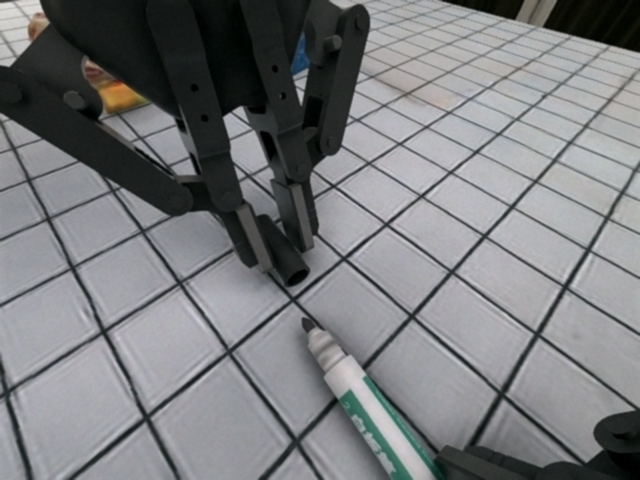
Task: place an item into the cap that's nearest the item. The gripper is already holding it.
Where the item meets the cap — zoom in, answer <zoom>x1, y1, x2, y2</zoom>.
<zoom>220, 230, 380, 390</zoom>
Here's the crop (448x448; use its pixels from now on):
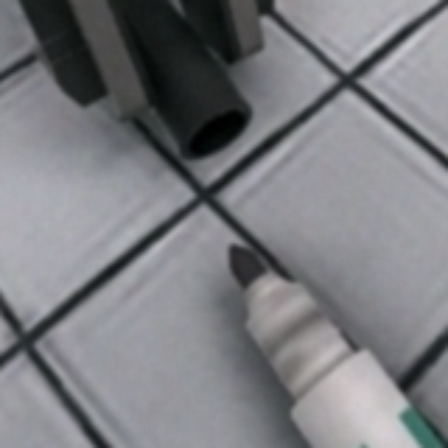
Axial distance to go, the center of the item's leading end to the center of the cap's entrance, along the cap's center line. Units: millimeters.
20 mm
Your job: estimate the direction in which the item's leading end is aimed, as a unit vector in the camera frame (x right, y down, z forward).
[-0.60, -0.66, 0.45]
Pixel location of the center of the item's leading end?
(231, 245)
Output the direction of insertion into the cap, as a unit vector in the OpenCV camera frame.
[-0.55, -0.68, 0.49]
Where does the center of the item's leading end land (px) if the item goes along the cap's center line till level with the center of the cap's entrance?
(172, 154)
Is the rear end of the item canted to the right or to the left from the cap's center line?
Right
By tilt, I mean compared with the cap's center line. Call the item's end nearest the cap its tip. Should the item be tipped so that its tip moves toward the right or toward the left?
Its tip should move toward the right.
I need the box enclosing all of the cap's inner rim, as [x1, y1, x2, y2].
[188, 109, 245, 154]
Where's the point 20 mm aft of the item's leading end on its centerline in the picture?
(304, 347)
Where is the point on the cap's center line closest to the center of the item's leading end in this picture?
(277, 219)
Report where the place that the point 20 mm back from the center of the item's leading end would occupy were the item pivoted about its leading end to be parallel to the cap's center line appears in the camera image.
(298, 351)
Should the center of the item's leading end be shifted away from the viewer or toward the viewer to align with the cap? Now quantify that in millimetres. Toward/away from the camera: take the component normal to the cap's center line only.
3 mm away
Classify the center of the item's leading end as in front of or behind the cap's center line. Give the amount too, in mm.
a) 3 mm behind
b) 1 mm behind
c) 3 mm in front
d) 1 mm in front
c
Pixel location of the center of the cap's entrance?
(217, 132)
